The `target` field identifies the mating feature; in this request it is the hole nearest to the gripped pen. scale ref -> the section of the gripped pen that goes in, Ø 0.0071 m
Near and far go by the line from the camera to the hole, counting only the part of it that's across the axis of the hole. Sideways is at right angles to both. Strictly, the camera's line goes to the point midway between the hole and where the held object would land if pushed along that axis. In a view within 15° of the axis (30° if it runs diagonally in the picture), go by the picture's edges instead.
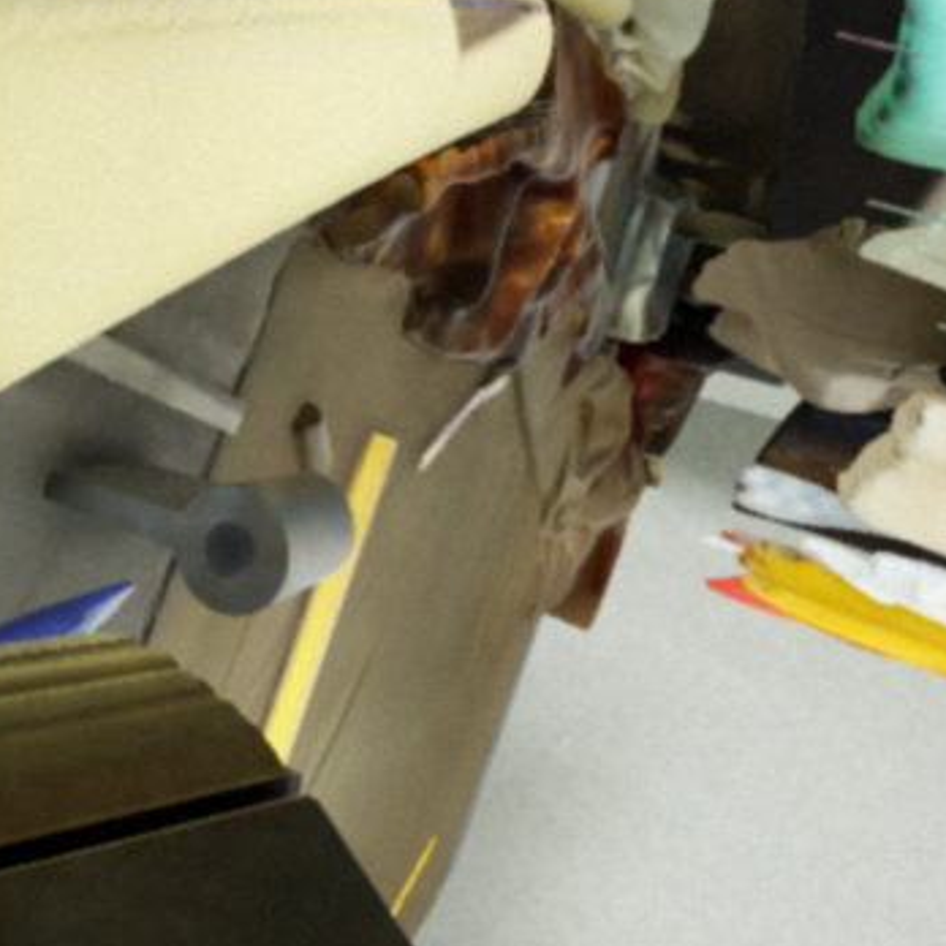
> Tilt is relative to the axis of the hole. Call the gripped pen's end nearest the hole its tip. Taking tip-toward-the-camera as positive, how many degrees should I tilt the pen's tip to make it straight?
-8.5 degrees
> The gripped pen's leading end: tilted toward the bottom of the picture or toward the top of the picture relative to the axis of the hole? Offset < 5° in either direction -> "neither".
Up
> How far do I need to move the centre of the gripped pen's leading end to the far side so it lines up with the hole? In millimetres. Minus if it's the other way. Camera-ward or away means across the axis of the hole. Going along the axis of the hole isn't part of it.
-0.2
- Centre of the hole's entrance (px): (229, 550)
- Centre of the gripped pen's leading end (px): (130, 585)
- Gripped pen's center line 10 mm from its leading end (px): (77, 616)
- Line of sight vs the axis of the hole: 28.6°
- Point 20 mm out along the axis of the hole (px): (161, 572)
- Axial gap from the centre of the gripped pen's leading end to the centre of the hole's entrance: 27.3 mm
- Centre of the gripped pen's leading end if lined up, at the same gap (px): (131, 582)
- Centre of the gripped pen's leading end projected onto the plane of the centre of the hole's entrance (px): (229, 552)
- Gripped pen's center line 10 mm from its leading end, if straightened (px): (82, 601)
